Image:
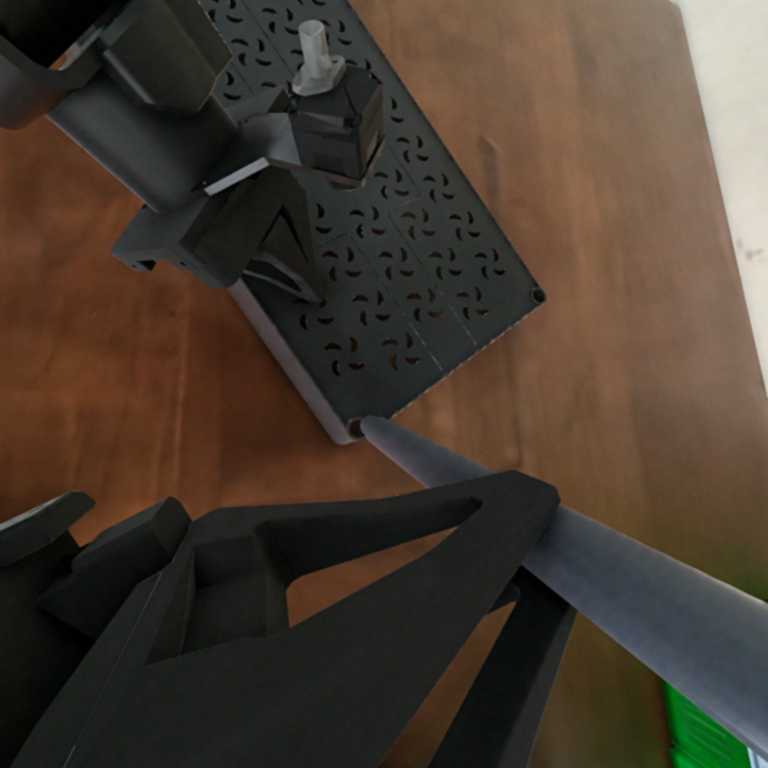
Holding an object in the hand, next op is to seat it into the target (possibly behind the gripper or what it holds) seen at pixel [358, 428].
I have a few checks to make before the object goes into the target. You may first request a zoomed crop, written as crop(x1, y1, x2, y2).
crop(310, 400, 410, 500)
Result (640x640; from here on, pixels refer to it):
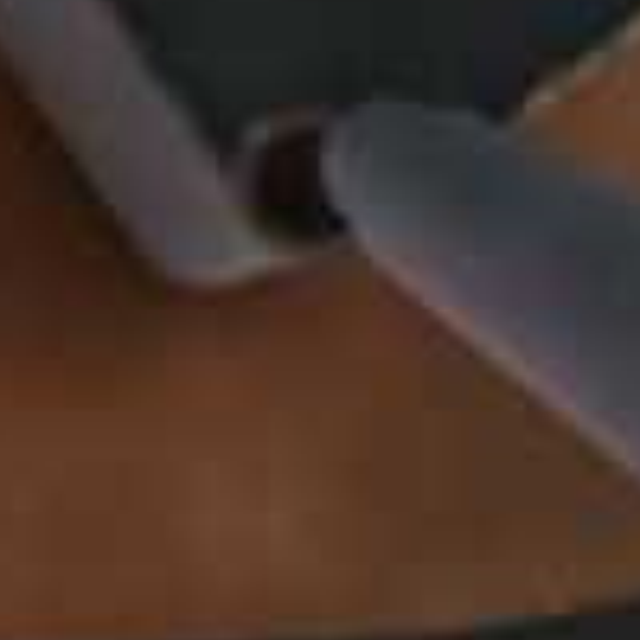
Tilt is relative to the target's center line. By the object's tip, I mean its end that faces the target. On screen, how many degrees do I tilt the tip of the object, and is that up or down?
13°, down
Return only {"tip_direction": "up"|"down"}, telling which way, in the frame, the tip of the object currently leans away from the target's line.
{"tip_direction": "up"}
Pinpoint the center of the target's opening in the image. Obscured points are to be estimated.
(310, 184)
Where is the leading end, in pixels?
(384, 163)
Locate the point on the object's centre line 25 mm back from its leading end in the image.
(458, 210)
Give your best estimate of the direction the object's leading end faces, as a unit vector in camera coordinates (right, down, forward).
[-0.29, -0.05, 0.95]
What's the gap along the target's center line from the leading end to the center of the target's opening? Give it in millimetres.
Unclear when looking along the axis: roughly 20 to 47 mm. A look from the side would help.
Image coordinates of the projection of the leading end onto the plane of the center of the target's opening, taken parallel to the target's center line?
(311, 182)
